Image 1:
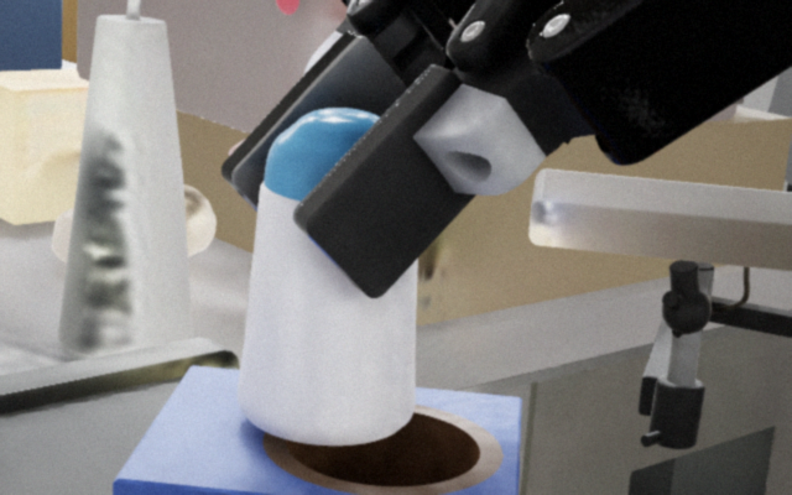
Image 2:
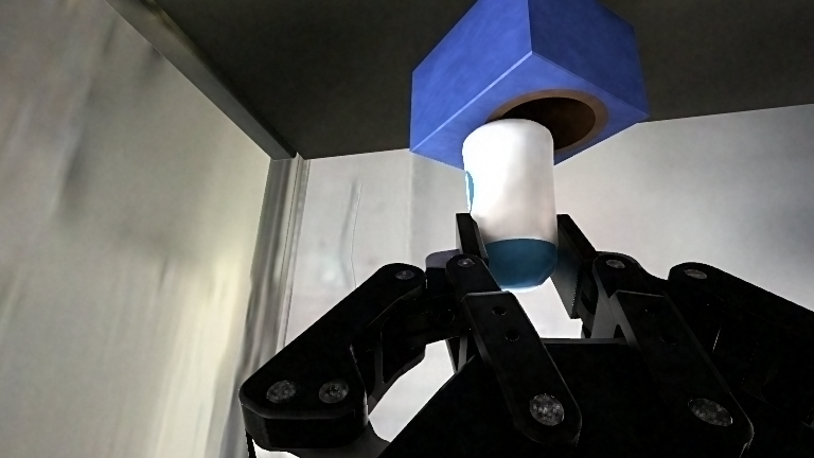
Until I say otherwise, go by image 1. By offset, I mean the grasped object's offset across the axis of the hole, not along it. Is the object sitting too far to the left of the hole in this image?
Yes
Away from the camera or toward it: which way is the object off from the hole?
away
